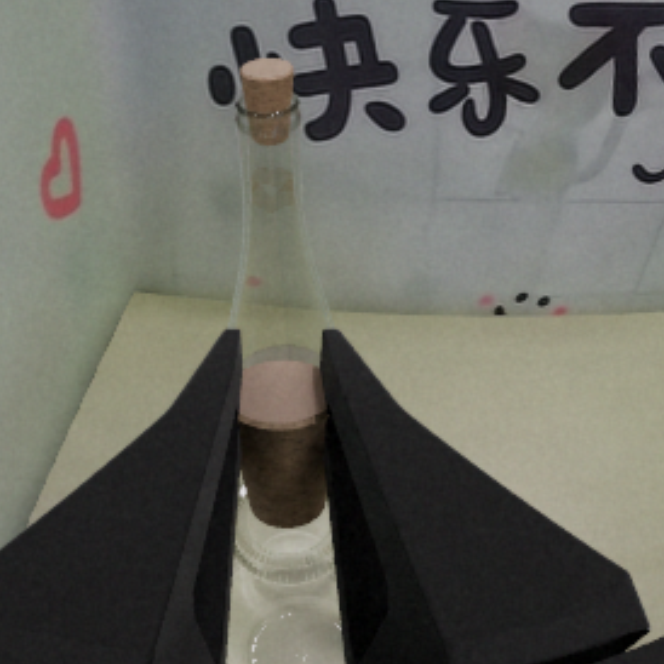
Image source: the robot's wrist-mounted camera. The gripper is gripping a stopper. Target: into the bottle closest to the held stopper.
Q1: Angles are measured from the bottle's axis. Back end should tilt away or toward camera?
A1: toward
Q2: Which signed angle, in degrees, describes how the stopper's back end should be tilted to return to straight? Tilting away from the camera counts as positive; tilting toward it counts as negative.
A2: -20°
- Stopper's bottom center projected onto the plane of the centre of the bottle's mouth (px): [288, 512]
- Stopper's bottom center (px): [287, 503]
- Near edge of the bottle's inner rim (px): [292, 553]
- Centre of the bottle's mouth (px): [288, 511]
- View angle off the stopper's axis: 42°
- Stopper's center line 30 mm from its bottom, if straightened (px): [282, 443]
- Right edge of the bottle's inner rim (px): [336, 506]
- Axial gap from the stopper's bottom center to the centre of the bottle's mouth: 5.9 mm
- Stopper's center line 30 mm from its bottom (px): [282, 403]
